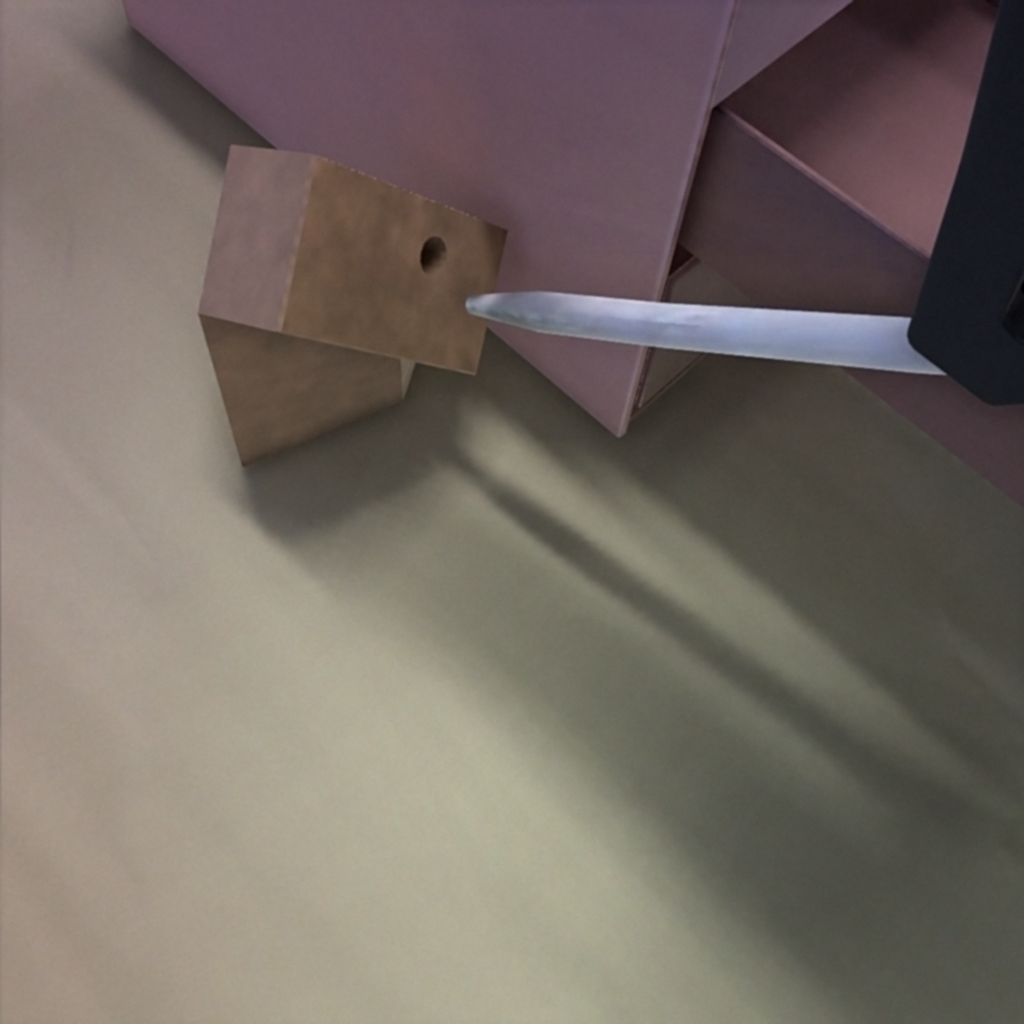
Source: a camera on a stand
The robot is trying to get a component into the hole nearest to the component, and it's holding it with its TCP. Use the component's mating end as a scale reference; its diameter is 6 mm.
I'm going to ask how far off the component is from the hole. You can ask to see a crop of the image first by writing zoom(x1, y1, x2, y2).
zoom(370, 140, 640, 410)
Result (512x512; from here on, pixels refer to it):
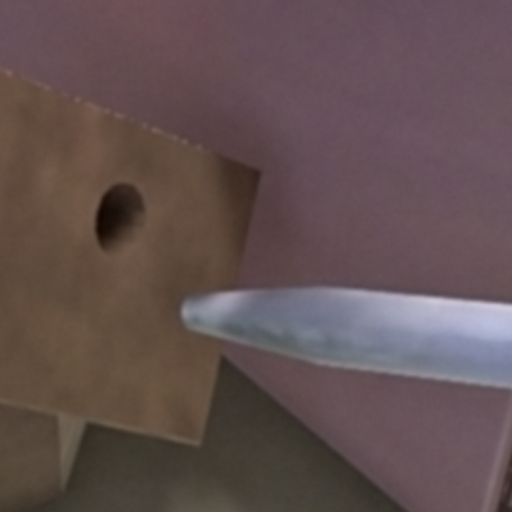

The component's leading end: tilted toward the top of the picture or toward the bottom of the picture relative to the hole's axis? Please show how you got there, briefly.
Leading end at [193, 312]
30 mm back along its center line: [458, 335]
If it were straight, that would be at [467, 365]
The difference has a component of 27.9 px toward the top of the picture
At about 12.23 px/mm, that's 27.9 / 12.23 = 2.3 mm
Its rear end leans asin(2.3 / 30) = 4° that way, so its leading end points toward the bottom of the picture
Answer: Down

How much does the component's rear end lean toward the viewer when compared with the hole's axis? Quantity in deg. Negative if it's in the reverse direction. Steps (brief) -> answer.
If it were straight, the component would be seen about 51° from end-on
It's seen about 47° from end-on
Its rear end leans 51 - 47 = 4° toward the viewer, so its leading end points away from the viewer
Answer: 4

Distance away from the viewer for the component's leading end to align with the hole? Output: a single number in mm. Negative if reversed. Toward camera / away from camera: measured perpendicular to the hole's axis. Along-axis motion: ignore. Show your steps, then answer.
Leading end at [193, 312], hole at [120, 220]
Gap along the axis ≈ 6.6 mm
Pushed straight in, it lands at [139, 301]
Its miss has a component of 31.2 px away from the viewer
Scale that way ≈ 7.23 px/mm
Offset = 31.2 / 7.23 = 4.3 mm
Answer: -4.3
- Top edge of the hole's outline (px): [126, 182]
